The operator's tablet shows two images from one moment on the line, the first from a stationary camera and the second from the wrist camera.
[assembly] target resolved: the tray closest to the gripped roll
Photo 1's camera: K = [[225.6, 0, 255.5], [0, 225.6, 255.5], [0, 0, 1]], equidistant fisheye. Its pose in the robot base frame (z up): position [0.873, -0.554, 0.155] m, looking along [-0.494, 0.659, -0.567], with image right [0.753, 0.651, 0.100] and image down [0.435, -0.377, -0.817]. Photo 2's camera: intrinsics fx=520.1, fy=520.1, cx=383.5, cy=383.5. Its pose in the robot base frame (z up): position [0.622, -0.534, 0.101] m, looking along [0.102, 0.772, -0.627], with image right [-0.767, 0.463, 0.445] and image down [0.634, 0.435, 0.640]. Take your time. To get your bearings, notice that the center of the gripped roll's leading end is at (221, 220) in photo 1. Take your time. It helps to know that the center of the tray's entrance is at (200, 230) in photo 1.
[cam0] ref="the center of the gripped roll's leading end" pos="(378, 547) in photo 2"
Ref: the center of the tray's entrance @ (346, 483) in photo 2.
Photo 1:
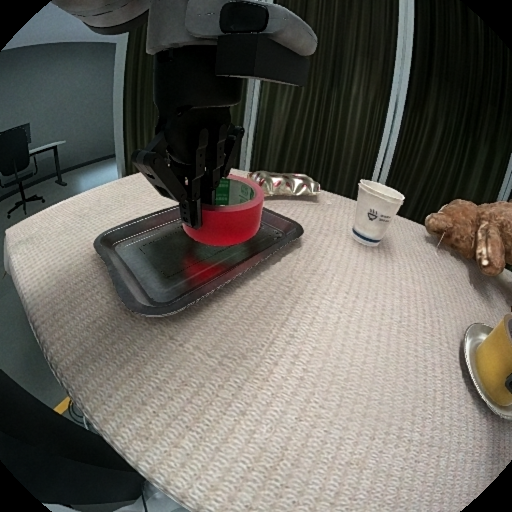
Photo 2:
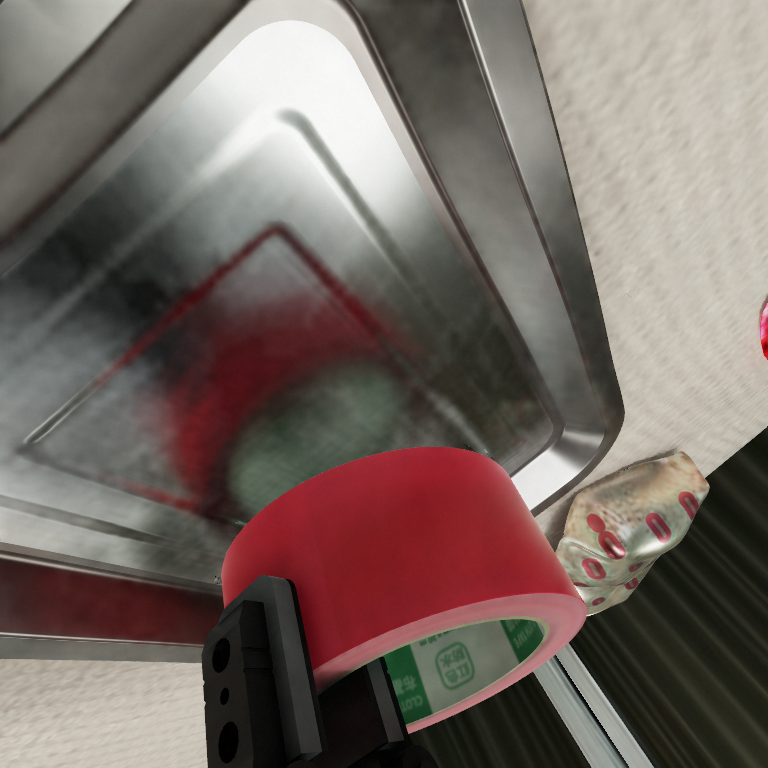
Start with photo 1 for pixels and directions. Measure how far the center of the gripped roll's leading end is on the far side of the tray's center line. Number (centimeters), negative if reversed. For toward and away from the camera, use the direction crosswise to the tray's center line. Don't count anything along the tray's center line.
0.9

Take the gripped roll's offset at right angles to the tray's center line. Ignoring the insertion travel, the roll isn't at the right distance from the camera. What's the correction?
Bring it closer to the camera.

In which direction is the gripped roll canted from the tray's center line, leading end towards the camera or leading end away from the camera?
away
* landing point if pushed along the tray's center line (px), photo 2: (364, 522)
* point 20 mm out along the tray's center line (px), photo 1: (200, 216)

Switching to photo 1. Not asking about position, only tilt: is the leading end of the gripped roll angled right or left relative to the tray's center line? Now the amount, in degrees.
0°
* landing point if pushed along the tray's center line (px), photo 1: (221, 227)
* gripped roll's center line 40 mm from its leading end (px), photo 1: (222, 193)
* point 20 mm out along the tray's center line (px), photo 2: (374, 537)
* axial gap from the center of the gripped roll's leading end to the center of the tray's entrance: 1.1 cm
